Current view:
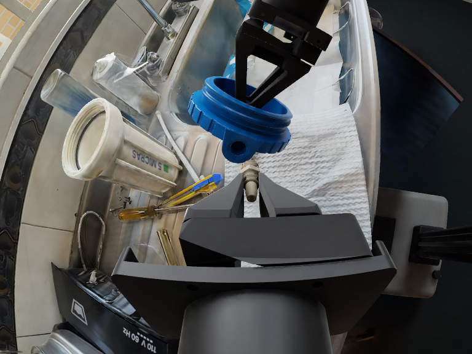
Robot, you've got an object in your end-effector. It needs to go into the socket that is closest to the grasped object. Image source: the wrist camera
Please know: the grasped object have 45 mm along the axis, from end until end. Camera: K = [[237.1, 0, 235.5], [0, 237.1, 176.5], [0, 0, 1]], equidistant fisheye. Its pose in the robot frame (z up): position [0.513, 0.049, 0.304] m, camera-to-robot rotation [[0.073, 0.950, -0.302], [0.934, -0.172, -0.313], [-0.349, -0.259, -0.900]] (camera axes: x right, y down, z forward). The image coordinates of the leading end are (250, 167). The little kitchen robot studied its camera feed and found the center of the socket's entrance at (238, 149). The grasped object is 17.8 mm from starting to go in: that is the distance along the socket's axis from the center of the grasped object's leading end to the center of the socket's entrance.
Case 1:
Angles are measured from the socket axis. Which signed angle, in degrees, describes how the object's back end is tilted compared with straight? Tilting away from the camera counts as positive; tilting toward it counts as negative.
-8°

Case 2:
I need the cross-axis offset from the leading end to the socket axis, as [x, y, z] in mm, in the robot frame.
[-4.3, -6.8, 7.7]

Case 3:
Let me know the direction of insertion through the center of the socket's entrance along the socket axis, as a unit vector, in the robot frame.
[-0.80, -0.15, -0.58]

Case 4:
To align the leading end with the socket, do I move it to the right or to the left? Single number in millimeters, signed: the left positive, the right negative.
+8.9

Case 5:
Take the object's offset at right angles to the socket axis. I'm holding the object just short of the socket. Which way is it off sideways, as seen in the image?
Right.

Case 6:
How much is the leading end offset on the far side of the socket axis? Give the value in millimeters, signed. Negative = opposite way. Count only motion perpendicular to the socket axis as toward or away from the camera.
+6.6

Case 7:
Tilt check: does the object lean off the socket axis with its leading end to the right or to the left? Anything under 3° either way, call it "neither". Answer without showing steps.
neither

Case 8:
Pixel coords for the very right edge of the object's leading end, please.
(258, 166)

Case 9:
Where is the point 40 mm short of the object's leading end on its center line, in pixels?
(251, 194)

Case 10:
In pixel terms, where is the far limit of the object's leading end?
(250, 174)

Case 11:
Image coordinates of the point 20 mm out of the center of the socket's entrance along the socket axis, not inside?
(238, 162)

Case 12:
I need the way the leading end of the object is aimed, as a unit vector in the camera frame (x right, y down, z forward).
[0.03, -0.47, 0.88]

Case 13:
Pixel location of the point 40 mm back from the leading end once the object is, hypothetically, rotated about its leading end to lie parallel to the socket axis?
(253, 201)

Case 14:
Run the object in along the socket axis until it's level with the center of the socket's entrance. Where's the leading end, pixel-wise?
(249, 155)

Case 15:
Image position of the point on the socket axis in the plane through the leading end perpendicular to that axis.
(238, 160)

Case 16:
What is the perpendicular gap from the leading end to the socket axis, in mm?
11.1 mm
